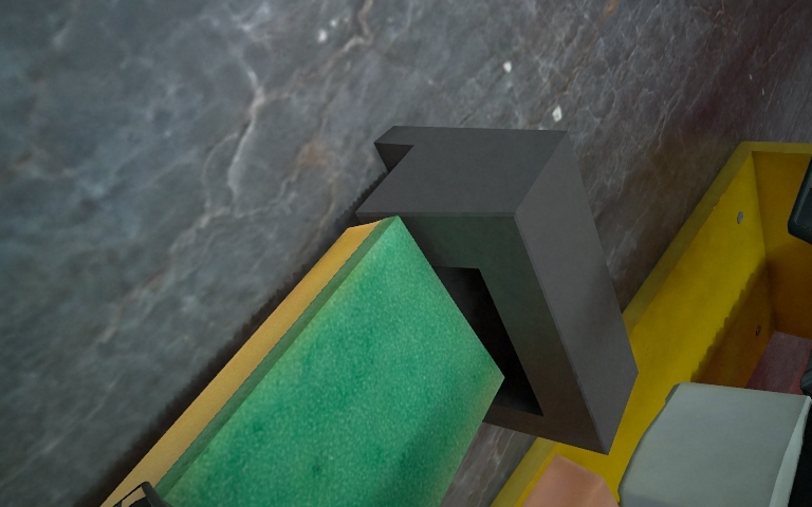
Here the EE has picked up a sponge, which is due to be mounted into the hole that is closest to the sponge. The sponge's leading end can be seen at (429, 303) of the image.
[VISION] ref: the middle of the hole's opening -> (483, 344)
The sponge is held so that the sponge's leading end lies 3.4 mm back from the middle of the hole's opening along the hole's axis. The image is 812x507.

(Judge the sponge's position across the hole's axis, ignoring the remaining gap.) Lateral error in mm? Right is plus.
-21.5 mm
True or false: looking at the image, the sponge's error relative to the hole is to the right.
False
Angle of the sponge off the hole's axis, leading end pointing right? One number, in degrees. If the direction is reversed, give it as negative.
0
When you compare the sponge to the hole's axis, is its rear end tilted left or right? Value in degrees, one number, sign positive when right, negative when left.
0
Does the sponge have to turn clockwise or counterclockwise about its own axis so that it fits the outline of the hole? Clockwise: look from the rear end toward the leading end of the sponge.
clockwise
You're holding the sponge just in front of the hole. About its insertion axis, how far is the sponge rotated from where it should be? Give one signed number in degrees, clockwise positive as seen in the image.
-10°
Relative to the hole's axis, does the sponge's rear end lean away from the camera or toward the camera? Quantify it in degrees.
toward, 2 degrees
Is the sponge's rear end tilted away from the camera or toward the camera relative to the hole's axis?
toward
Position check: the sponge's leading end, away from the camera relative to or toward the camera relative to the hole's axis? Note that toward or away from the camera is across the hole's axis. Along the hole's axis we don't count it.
toward
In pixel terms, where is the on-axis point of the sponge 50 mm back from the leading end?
(343, 433)
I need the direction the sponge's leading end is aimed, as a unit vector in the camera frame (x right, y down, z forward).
[0.49, -0.65, 0.59]
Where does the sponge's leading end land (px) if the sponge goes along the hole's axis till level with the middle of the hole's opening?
(435, 296)
